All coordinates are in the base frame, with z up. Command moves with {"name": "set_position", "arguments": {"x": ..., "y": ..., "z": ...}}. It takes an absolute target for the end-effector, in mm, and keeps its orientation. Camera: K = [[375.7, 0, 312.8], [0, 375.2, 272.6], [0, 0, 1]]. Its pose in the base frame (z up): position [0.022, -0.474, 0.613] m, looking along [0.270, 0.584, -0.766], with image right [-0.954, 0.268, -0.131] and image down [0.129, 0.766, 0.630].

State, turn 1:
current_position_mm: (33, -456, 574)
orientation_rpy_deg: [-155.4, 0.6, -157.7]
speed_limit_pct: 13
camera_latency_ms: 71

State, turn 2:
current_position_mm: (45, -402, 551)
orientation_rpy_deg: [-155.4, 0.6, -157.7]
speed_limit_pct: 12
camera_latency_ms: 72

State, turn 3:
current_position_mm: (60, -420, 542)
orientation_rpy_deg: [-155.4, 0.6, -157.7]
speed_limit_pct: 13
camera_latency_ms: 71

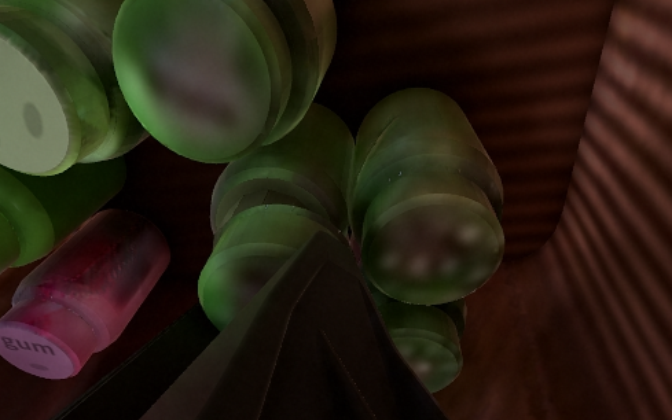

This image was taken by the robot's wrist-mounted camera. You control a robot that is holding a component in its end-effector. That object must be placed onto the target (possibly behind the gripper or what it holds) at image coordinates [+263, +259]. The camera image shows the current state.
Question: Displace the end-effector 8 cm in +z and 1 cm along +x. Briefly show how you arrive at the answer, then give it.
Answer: Now at (60, -420, 542)
Move by (10, 0, 80)
x: 60 + 10 = 70
y: -420 + 0 = -420
z: 542 + 80 = 622
Answer: {"name": "set_position", "arguments": {"x": 70, "y": -420, "z": 622}}
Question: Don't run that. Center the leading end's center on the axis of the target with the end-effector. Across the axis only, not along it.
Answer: {"name": "set_position", "arguments": {"x": 69, "y": -418, "z": 542}}
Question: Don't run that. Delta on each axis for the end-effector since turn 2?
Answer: (15, -18, -9)
